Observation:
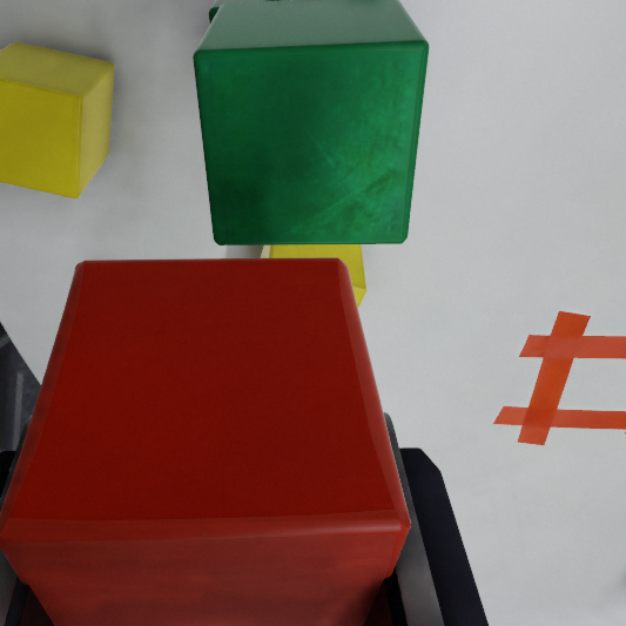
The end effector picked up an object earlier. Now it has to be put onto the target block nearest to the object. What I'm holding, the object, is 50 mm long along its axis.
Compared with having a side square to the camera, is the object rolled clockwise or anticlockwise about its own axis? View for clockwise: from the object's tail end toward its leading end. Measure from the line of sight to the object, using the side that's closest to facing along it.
Anticlockwise
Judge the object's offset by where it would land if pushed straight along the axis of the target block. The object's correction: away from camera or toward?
Toward the camera.
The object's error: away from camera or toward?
Away from the camera.
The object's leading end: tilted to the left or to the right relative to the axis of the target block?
Left
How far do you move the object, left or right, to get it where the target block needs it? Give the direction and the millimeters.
16 mm right
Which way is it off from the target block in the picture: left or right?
Left
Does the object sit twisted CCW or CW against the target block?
It sits twisted 4° CW.
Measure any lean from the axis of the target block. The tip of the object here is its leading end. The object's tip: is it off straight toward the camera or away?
Toward, by 5°.
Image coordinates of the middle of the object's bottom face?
(215, 344)
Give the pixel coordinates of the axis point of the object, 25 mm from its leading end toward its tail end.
(213, 452)
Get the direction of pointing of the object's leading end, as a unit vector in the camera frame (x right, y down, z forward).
[-0.01, -0.65, 0.76]
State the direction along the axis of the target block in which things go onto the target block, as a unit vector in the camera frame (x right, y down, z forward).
[0.10, -0.57, 0.81]
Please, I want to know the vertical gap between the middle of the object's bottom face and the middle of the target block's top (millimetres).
36
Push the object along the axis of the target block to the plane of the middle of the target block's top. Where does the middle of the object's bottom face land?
(232, 250)
